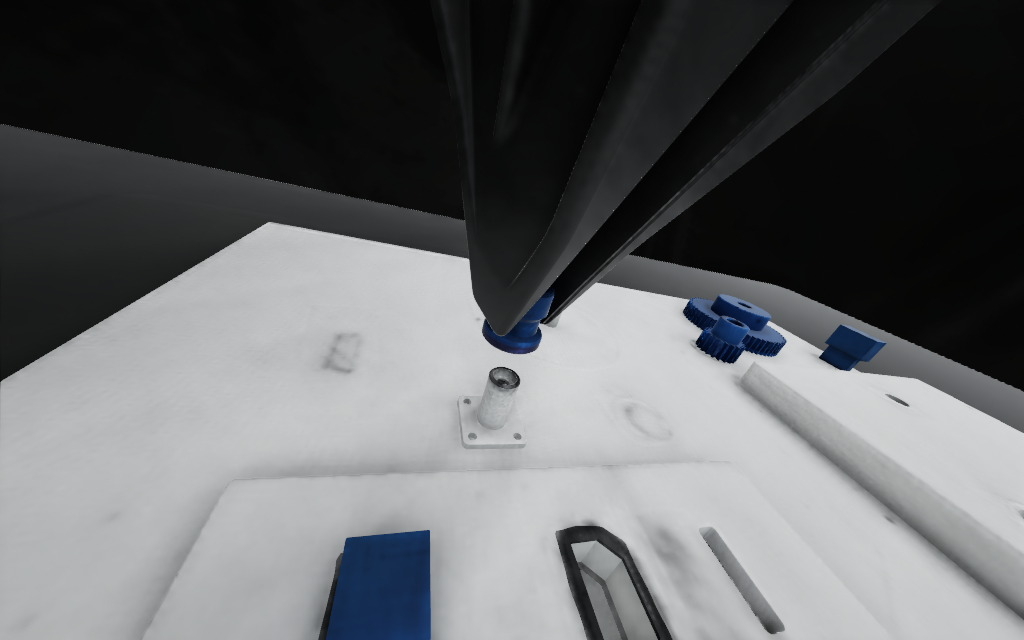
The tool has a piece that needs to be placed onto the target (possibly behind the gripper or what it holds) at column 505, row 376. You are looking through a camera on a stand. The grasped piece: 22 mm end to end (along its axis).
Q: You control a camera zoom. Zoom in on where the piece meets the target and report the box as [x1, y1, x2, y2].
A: [450, 310, 550, 410]
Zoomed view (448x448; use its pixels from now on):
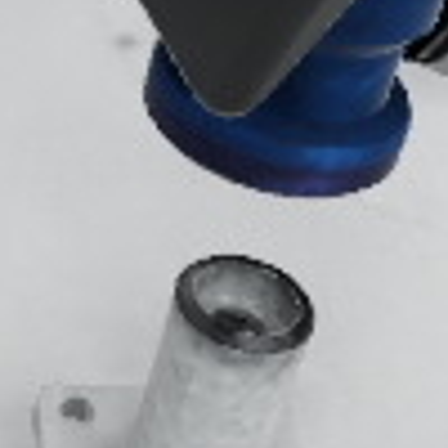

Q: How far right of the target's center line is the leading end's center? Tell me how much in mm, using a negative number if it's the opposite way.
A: -1.8

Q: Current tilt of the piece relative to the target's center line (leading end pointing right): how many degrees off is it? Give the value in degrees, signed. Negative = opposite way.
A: 1
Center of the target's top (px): [247, 297]
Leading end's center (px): [270, 123]
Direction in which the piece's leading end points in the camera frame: [-0.25, 0.85, 0.46]
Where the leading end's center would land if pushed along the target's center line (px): [220, 282]
